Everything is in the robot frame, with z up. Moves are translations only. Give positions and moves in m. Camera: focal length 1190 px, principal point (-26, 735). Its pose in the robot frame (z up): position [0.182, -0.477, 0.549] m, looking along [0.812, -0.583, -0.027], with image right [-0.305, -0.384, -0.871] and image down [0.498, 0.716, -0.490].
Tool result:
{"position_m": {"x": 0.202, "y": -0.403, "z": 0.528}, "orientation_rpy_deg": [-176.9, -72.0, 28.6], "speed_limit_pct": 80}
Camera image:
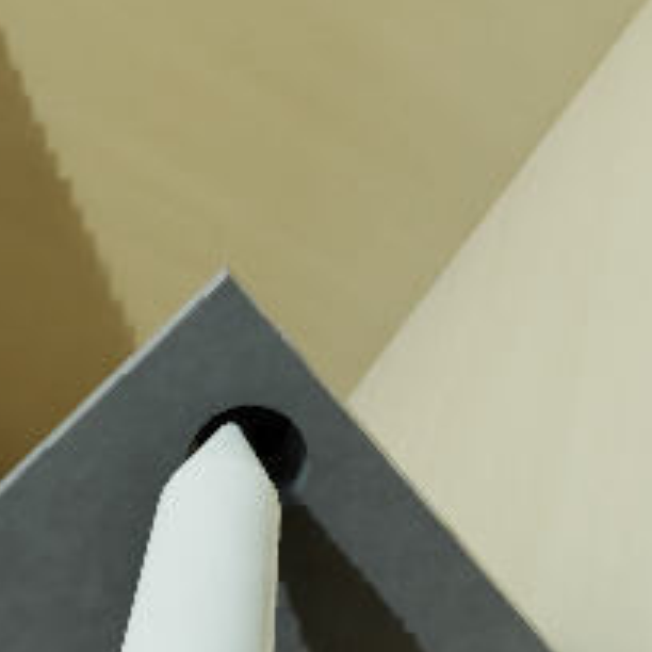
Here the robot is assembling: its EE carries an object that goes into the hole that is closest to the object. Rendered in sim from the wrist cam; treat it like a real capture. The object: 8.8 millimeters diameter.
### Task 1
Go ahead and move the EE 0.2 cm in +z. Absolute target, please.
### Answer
{"x": 0.202, "y": -0.403, "z": 0.530}
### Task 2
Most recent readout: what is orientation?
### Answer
[-176.9, -72.0, 28.6]
